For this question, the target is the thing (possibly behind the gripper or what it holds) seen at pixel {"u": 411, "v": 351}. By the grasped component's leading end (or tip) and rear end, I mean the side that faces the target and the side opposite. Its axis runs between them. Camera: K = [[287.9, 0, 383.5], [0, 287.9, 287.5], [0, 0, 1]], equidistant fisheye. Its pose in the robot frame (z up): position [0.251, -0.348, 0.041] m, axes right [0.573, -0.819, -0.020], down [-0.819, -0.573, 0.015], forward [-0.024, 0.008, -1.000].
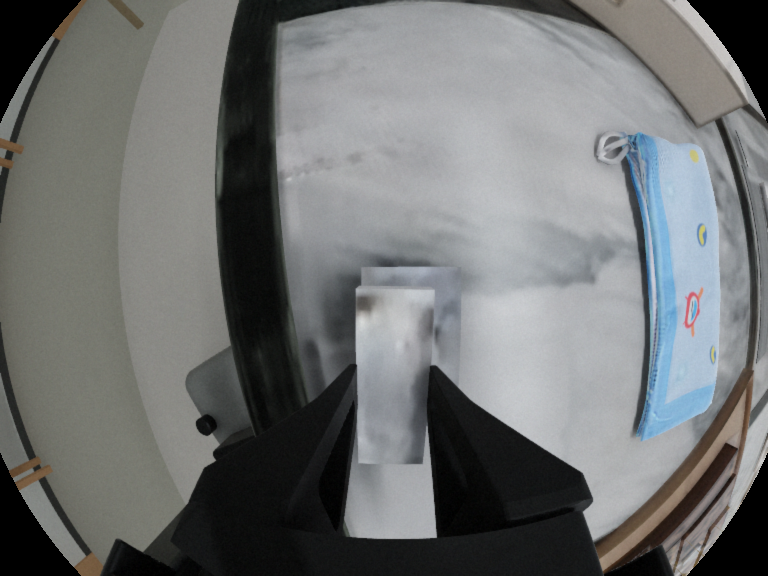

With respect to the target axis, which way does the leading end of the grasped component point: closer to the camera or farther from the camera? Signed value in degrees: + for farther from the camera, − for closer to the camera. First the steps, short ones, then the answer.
Leading end at [392, 377]
10 mm back along its center line: [392, 387]
If it were straight, that would be at [393, 385]
The difference has a component of 2.0 px farther from the camera
At about 2.31 px/mm, that's 2.0 / 2.31 = 0.9 mm
Its rear end leans asin(0.9 / 10) = 5° that way, so its leading end points closer to the camera
Answer: -5
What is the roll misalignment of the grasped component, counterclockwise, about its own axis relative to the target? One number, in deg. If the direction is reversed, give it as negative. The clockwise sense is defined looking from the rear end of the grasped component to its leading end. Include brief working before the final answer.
Across its leading end, its midline runs from [359, 376] to [426, 377]
Matched to the target, that would run from [359, 377] to [426, 377]
So it's rolled about 1° clockwise
Answer: -1
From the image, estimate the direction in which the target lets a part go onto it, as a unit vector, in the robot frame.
[0.00, 0.00, -1.00]
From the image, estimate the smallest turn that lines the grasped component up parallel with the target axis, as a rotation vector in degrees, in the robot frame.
[-3, 4, 0]
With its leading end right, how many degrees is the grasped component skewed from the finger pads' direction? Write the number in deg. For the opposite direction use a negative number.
0
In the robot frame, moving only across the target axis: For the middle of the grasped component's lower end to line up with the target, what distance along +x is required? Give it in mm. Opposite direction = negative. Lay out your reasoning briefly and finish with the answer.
Move right ≈ 10.0 mm, along [0.70, -0.72, 0.00]
Move farther from the camera ≈ -8.0 mm, along [-0.72, -0.70, 0.00]
x: 10.0 × 0.7 + -8.0 × -0.72 = 12.8 mm
Answer: 12.8
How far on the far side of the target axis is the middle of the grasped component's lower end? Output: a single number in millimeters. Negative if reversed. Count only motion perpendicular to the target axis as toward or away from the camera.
8.0
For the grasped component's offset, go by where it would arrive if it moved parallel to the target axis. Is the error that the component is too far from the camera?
Yes
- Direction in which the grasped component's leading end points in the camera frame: [0.02, -0.10, 0.99]
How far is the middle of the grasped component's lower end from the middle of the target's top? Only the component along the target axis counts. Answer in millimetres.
Hard to tell when looking along the axis: about 2 to 16 mm. A side view would help.
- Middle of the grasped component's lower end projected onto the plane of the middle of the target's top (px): [392, 371]
